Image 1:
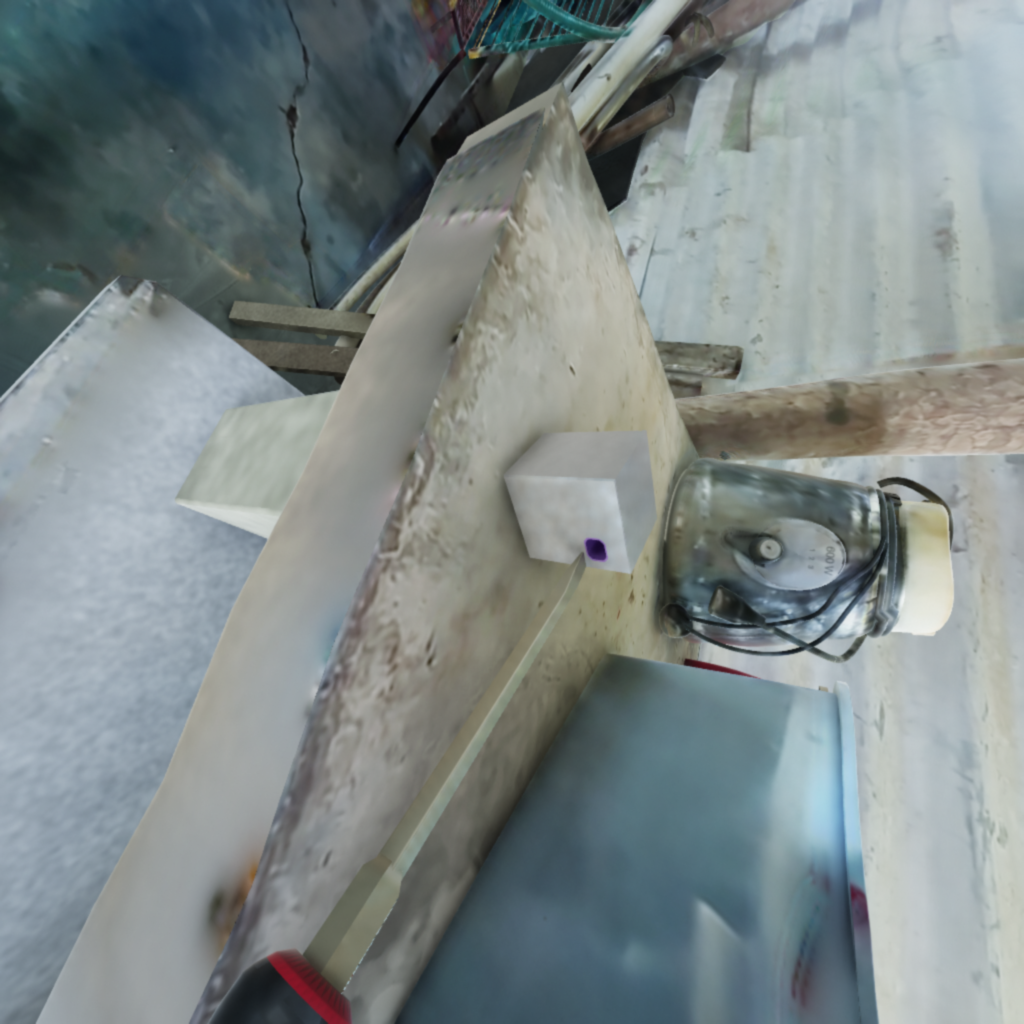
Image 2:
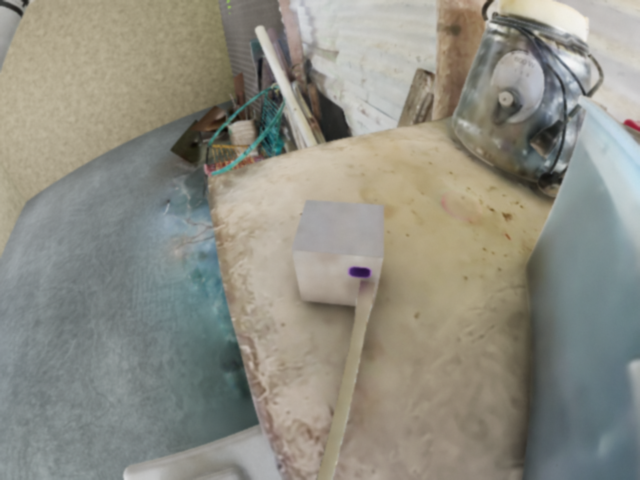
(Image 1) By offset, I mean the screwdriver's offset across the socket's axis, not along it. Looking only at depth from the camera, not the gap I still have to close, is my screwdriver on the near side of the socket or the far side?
It's on the far side.

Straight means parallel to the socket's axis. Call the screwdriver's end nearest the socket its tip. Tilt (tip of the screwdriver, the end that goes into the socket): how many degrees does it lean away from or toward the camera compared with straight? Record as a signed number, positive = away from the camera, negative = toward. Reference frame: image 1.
5.1°

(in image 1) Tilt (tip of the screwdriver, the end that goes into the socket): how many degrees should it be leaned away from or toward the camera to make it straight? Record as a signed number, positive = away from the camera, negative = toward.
-5.1°

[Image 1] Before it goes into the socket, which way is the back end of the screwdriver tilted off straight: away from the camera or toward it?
The back end is tilted 5.1° toward the camera.

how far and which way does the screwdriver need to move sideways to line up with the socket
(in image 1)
2.2 mm right

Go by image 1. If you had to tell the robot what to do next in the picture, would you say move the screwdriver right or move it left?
I'd say move it right.

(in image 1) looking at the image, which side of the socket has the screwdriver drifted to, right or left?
left
